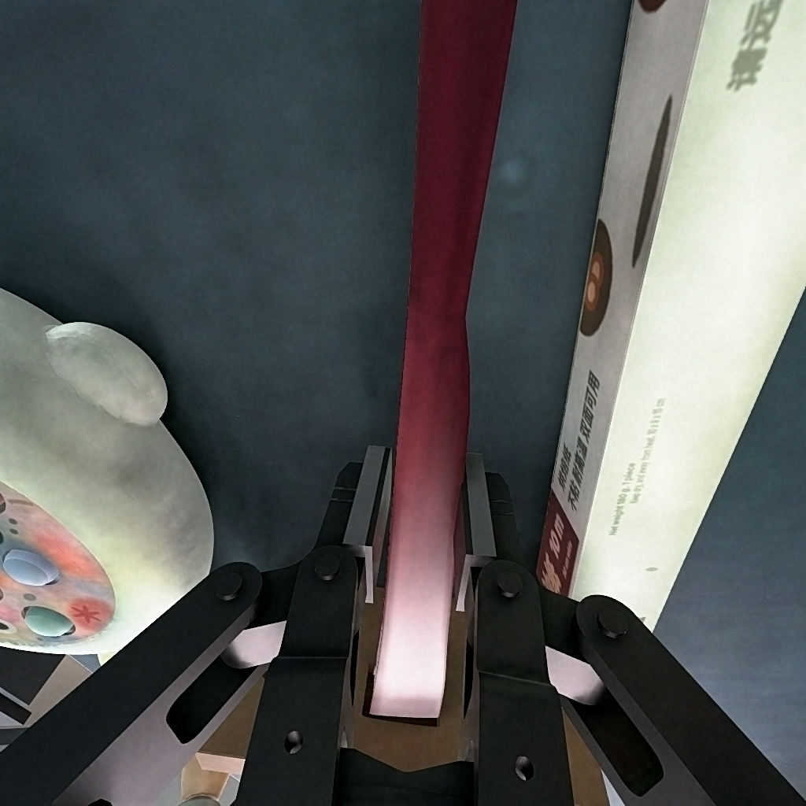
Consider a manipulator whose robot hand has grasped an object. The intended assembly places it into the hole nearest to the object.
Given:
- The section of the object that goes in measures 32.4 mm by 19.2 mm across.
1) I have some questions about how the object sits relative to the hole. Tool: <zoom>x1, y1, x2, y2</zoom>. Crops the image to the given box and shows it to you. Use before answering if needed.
<zoom>280, 520, 530, 770</zoom>
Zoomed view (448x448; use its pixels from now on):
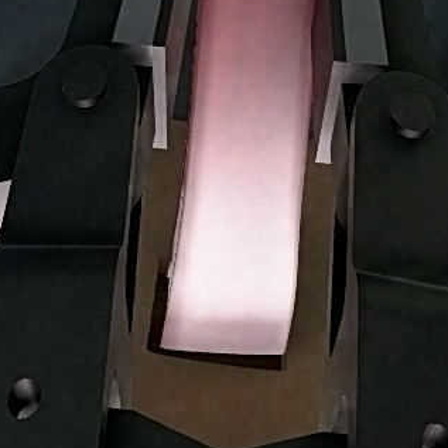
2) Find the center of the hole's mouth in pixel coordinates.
(219, 311)
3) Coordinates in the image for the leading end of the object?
(223, 312)
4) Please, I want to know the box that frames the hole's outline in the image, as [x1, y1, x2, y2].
[144, 255, 287, 373]
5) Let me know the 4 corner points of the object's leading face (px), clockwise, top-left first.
(166, 270), (281, 276), (284, 356), (160, 350)
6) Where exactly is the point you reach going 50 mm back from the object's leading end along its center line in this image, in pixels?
(231, 215)
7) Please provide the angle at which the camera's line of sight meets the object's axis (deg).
22°
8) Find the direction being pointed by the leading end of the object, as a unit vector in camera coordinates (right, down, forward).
[-0.04, 0.84, 0.55]
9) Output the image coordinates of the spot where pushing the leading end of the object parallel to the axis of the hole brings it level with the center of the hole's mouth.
(221, 319)
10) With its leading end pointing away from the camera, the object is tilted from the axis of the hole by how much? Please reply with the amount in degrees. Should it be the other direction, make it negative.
1
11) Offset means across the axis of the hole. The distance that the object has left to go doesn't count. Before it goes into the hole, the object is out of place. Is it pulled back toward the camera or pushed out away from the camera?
Pulled back
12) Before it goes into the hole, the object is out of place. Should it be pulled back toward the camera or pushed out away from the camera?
Pushed out
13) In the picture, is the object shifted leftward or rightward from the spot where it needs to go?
It's shifted rightward.
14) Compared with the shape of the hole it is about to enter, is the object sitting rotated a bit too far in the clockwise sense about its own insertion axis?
No
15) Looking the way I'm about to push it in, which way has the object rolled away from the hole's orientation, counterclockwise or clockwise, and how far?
Counterclockwise, 3°.
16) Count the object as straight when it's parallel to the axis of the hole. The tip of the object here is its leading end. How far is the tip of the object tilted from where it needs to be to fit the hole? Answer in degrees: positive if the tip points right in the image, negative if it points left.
+3°
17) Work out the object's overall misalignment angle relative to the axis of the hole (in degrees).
3°
